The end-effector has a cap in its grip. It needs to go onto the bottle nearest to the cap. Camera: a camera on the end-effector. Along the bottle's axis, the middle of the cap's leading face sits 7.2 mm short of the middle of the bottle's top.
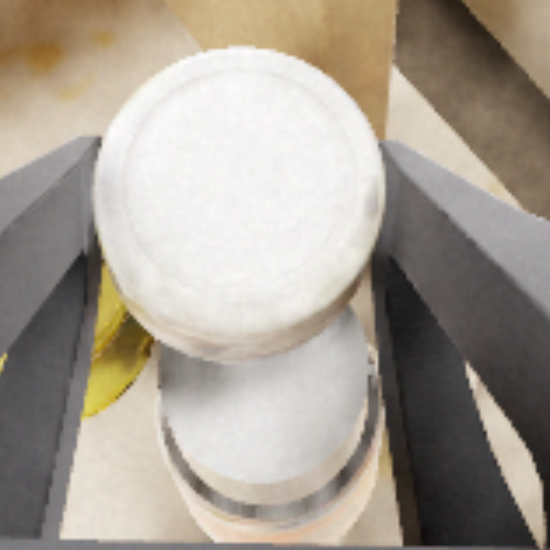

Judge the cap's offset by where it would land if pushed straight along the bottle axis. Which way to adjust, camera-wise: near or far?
Near.

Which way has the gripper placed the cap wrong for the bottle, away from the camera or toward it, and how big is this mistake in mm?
Away from the camera, 14.8 mm.

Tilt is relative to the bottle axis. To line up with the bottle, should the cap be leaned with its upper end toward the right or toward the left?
Its upper end should be leaned toward the left.

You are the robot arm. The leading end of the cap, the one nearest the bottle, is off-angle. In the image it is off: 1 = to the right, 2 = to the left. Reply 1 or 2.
2

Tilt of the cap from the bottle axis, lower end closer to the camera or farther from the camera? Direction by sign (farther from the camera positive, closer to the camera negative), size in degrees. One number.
7

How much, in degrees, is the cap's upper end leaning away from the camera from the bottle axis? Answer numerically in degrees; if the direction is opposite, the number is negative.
-7
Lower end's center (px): [238, 219]
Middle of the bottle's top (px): [263, 365]
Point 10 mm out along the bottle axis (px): [258, 336]
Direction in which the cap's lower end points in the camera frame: [-0.01, 0.49, 0.87]
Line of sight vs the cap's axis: 18 degrees
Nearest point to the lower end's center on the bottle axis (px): [259, 345]
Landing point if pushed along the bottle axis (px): [242, 244]
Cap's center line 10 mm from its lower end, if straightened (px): [230, 180]
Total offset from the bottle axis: 14.8 mm
